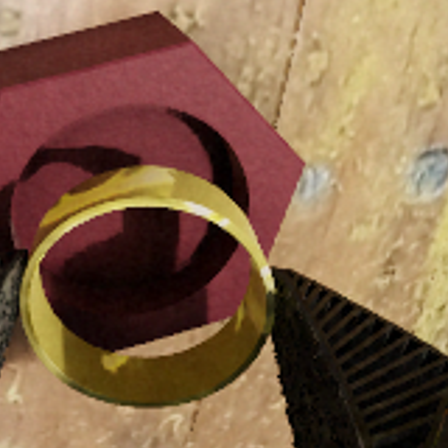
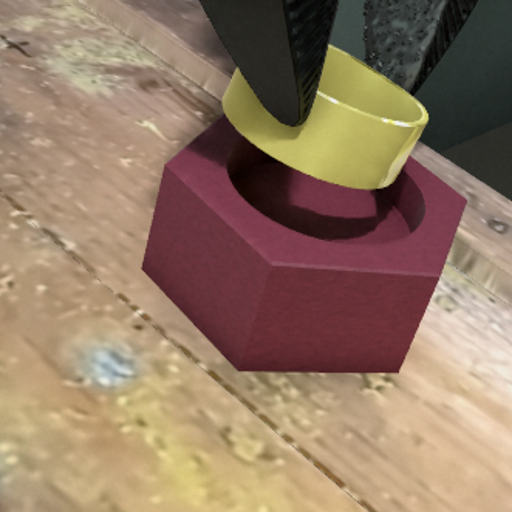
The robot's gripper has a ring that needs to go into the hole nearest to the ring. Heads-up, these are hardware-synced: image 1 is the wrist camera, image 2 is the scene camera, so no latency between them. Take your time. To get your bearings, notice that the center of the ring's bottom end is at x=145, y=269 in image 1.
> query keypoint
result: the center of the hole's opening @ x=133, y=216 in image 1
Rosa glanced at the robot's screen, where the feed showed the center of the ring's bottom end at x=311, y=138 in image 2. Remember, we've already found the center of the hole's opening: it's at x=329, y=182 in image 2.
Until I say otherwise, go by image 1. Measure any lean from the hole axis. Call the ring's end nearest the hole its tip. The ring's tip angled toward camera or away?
away
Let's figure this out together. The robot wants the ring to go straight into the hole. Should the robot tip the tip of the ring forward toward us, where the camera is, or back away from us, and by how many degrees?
Forward toward us, 9 degrees.
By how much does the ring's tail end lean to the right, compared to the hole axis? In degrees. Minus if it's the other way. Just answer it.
-8
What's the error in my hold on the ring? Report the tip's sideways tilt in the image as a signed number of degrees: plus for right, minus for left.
8°
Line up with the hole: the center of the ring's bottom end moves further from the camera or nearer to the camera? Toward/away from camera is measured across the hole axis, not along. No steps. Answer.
Nearer
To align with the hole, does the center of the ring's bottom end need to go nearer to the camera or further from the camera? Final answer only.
Nearer
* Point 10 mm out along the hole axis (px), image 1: x=141, y=236
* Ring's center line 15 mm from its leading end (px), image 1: x=147, y=300
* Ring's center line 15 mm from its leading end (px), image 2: x=335, y=92
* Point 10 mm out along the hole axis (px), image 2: x=339, y=152
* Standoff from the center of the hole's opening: 10 mm
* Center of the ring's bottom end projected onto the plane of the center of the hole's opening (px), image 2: x=302, y=168
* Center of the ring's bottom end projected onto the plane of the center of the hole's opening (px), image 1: x=136, y=248
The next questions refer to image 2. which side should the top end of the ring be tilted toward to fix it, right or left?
left
